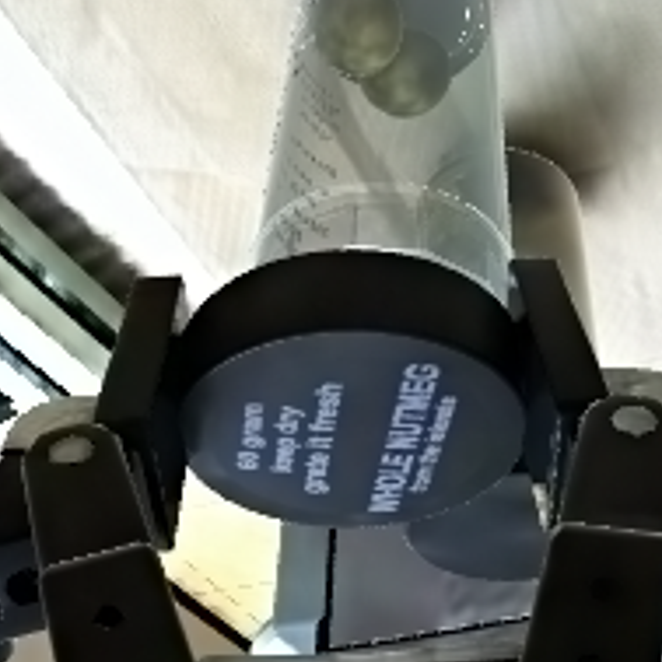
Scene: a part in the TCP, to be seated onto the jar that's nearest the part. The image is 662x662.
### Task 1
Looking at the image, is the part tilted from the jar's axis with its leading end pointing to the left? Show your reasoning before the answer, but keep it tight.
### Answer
Leading end at [350, 366]
10 mm back along its center line: [352, 423]
If it were straight, that would be at [347, 422]
The difference has a component of 4.6 px to the right
At about 7.12 px/mm, that's 4.6 / 7.12 = 0.6 mm
Its back end leans asin(0.6 / 10) = 3° that way, so its leading end points to the left
Answer: yes

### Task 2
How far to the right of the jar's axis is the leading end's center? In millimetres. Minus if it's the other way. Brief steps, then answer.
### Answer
Leading end at [350, 366], jar at [381, 339]
Gap along the axis ≈ 16.4 mm
Pushed straight on, it lands at [355, 284]
Its miss has a component of 27.7 px to the left
Scale that way ≈ 6.22 px/mm
Offset = 27.7 / 6.22 = 4.5 mm
Answer: -4.5

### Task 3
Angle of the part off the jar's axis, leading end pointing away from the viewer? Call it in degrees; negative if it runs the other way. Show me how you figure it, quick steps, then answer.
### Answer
If it were straight, the part would be seen about 52° from end-on
It's seen about 53° from end-on
Its back end leans 53 - 52 = 1° away from the viewer, so its leading end points toward the viewer
Answer: -1

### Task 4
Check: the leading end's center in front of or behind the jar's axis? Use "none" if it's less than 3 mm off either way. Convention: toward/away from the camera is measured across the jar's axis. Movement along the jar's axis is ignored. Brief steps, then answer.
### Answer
Leading end at [350, 366], jar at [381, 339]
Gap along the axis ≈ 16.4 mm
Pushed straight on, it lands at [355, 284]
Its miss has a component of 54.1 px toward the viewer
Scale that way ≈ 4.09 px/mm
Offset = 54.1 / 4.09 = 13.2 mm
Answer: in front
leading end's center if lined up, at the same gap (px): [378, 420]
